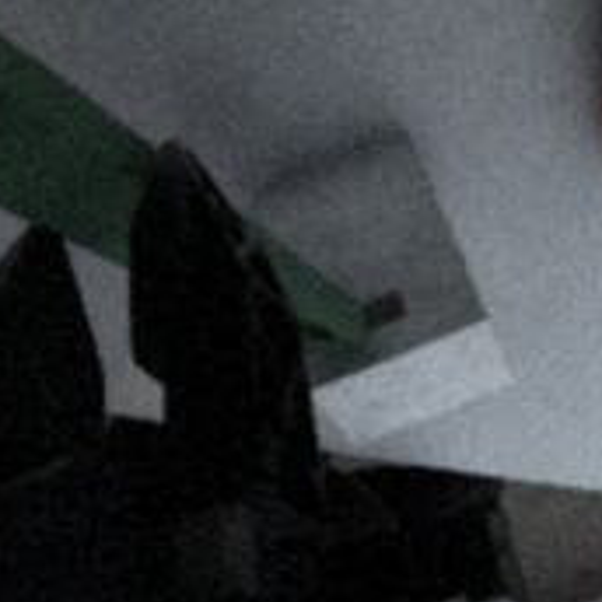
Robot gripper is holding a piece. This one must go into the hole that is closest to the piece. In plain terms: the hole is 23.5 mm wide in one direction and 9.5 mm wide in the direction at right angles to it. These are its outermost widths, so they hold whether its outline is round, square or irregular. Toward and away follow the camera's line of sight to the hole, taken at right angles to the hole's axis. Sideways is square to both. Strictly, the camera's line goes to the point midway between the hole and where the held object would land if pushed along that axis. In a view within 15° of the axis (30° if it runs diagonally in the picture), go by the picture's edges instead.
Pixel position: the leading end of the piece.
(340, 332)

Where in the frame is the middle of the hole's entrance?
(362, 318)

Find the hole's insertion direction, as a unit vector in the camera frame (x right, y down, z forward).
[0.41, 0.51, 0.75]

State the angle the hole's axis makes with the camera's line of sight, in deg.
34

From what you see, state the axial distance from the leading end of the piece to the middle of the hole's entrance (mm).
3.5

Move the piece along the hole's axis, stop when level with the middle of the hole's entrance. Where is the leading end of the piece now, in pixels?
(344, 338)

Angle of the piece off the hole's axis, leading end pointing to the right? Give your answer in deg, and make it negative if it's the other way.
11

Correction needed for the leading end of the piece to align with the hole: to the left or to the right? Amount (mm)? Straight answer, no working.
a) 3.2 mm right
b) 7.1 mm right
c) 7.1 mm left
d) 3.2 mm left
b

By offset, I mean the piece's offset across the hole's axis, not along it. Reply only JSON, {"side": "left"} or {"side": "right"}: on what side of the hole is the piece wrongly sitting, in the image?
{"side": "left"}

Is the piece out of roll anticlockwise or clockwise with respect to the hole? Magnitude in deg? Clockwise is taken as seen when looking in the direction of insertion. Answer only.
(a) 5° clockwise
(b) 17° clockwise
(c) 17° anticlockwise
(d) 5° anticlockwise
b

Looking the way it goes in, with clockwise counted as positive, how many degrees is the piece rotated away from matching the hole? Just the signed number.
+17

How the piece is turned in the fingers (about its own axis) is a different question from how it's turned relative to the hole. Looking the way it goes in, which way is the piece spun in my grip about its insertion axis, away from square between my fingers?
Clockwise

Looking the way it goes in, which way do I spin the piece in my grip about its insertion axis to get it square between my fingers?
Counterclockwise

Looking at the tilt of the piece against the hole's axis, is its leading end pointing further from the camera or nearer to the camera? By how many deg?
9° further
